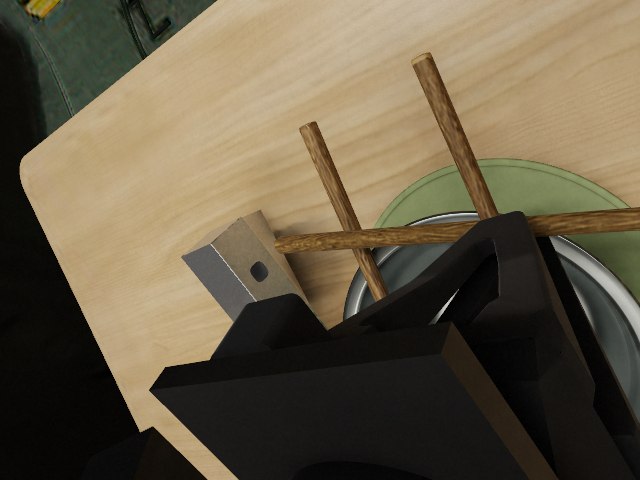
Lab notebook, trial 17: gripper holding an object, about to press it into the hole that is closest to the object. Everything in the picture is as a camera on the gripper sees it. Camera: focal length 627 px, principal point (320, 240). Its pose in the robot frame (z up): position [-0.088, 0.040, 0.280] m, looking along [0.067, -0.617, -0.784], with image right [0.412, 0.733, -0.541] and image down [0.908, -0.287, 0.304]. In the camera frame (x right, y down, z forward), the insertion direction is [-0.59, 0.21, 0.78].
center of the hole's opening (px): (259, 271)
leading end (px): (280, 244)
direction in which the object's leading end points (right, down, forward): [-0.59, 0.05, 0.81]
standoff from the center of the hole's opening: 25.9 mm
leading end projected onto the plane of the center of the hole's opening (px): (252, 255)

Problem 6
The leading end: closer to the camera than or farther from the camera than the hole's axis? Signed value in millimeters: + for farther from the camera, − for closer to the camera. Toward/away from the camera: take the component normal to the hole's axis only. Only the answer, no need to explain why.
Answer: -0.6

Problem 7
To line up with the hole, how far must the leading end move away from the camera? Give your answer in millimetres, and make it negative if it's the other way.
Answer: 0.6

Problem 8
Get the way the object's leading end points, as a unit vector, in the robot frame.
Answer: [-0.15, -0.94, -0.30]

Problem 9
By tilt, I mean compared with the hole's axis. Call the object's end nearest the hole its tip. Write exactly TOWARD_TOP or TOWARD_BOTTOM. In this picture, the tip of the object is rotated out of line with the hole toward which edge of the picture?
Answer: TOWARD_TOP

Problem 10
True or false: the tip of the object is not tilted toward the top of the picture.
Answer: False

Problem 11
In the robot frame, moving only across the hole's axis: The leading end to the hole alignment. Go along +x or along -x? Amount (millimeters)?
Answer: +x, 8.7 mm

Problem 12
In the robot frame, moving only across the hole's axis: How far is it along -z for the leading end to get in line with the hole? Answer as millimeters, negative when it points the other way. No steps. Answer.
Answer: -0.3

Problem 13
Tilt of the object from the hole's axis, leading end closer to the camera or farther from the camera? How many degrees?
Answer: farther, 4 degrees

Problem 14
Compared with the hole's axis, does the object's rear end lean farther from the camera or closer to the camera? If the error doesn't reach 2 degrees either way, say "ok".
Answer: closer

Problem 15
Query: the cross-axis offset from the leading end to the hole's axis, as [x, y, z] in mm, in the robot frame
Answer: [8.7, -0.1, 0.3]

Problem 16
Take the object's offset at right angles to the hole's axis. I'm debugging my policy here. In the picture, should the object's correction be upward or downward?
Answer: Downward

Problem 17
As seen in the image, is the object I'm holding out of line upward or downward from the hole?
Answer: upward
